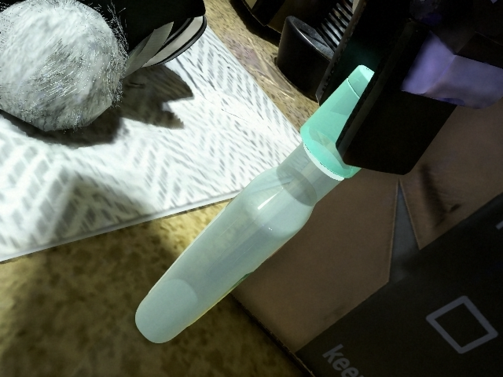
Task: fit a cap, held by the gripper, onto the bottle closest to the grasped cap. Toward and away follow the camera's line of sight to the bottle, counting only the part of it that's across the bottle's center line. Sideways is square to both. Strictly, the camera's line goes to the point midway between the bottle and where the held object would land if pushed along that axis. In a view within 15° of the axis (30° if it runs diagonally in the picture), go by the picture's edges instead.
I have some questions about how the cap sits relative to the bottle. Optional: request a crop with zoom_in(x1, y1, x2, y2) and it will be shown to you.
zoom_in(260, 110, 360, 210)
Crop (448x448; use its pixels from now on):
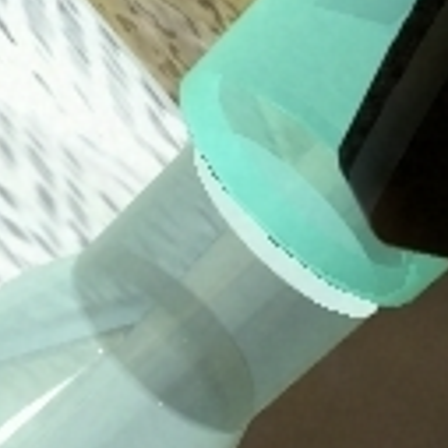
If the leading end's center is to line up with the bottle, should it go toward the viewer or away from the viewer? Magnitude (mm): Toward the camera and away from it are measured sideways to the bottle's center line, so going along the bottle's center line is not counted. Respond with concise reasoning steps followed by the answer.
Leading end at [297, 187], bottle at [287, 219]
Gap along the axis ≈ 1.5 mm
Pushed straight on, it lands at [283, 201]
Its miss has a component of 10.1 px away from the viewer
Scale that way ≈ 4.91 px/mm
Offset = 10.1 / 4.91 = 2.1 mm
Answer: toward, 2.1 mm
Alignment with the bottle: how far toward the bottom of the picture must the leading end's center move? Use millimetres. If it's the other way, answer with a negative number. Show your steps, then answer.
Leading end at [297, 187], bottle at [287, 219]
Gap along the axis ≈ 1.5 mm
Pushed straight on, it lands at [283, 201]
Its miss has a component of 16.5 px toward the top of the picture
Scale that way ≈ 14.18 px/mm
Offset = 16.5 / 14.18 = 1.2 mm
Answer: +1.2
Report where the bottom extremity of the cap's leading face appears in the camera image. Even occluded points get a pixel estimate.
[411, 300]
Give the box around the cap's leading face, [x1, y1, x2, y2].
[176, 72, 413, 308]
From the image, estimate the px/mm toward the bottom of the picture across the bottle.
14.3
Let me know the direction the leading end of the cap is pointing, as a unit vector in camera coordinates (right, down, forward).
[-0.59, 0.62, 0.52]
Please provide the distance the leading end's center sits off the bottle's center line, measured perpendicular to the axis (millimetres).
2.4 mm
